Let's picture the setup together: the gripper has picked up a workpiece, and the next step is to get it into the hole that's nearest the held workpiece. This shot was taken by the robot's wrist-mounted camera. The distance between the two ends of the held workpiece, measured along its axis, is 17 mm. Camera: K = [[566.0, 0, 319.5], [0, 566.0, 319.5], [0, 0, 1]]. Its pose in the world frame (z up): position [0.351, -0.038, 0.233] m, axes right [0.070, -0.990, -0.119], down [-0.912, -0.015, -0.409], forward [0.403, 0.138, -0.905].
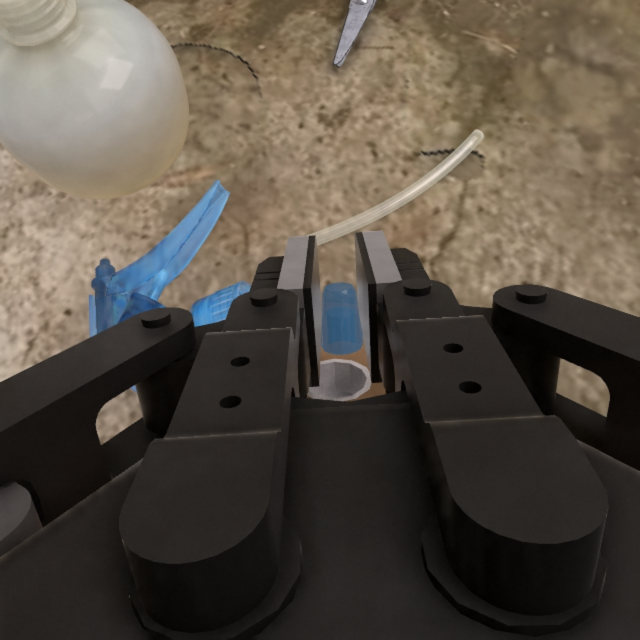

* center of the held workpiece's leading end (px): [342, 346]
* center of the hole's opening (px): [335, 379]
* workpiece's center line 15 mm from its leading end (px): [339, 293]
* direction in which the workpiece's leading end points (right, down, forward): [0.07, 0.93, 0.36]
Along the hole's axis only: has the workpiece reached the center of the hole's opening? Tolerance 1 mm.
no
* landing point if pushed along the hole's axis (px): [343, 375]
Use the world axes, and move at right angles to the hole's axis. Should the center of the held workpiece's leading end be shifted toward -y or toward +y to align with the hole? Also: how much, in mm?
+y, 2 mm
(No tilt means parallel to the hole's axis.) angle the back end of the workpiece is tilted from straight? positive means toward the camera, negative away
-7.7°
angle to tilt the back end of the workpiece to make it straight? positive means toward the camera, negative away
+7.7°
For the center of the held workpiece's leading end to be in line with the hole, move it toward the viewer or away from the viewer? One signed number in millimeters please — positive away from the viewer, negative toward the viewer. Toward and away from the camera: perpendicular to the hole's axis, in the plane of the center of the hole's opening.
-2
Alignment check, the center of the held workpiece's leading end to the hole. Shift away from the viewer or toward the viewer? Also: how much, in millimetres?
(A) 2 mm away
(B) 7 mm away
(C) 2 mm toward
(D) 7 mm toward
C
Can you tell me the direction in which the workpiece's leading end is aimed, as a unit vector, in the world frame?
[-0.70, -0.03, -0.72]
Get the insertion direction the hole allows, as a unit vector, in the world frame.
[-0.60, 0.00, -0.80]
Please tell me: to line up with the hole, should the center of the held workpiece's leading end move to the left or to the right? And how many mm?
left, 2 mm
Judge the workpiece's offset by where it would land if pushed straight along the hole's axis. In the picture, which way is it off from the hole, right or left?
right
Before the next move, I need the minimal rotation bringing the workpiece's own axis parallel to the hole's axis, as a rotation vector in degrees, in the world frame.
[1, -8, -1]
